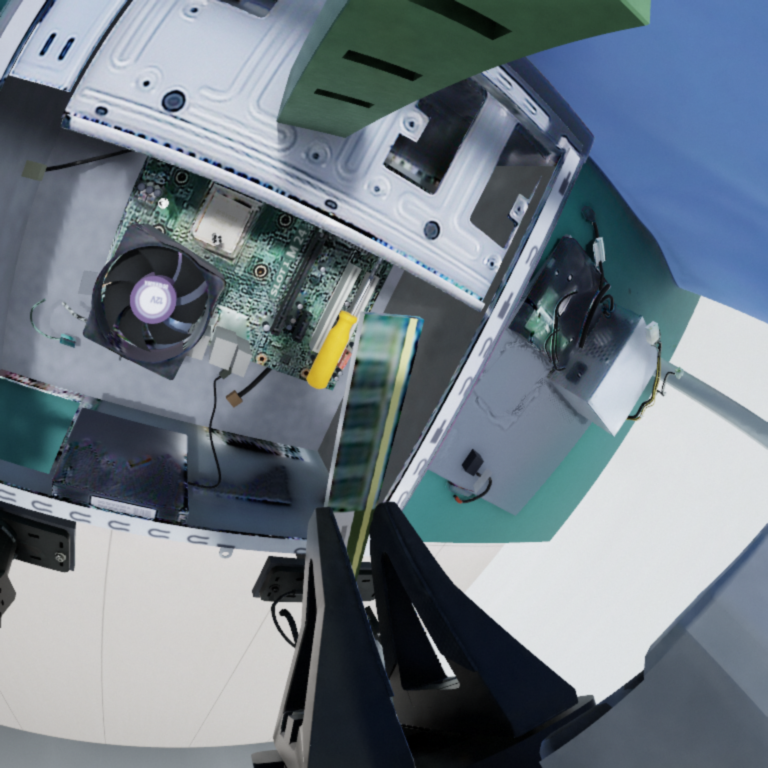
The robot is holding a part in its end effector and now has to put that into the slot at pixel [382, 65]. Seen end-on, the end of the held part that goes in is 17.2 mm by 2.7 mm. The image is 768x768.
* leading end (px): [393, 314]
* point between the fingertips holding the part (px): [351, 511]
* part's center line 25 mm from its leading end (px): [374, 404]
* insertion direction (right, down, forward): [0.23, -0.91, -0.36]
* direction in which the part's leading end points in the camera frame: [0.20, -0.91, -0.36]
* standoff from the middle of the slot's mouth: 65.7 mm
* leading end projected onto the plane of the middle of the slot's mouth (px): [453, 71]

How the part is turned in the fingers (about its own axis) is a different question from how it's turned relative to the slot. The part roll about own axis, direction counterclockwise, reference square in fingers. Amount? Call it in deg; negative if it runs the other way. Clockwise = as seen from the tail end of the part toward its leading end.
-6

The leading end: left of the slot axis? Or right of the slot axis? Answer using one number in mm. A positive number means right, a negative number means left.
17.8

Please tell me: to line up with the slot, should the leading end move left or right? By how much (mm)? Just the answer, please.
17.8 mm left

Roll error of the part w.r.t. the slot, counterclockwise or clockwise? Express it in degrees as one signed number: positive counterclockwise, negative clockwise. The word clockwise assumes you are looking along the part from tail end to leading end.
-4

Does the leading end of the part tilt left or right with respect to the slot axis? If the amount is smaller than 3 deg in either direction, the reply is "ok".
ok

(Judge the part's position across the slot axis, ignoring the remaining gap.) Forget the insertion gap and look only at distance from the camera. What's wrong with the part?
Too close to the camera.

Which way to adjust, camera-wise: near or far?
Far.

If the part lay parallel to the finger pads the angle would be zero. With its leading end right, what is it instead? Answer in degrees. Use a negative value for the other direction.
0
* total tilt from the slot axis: 1 deg
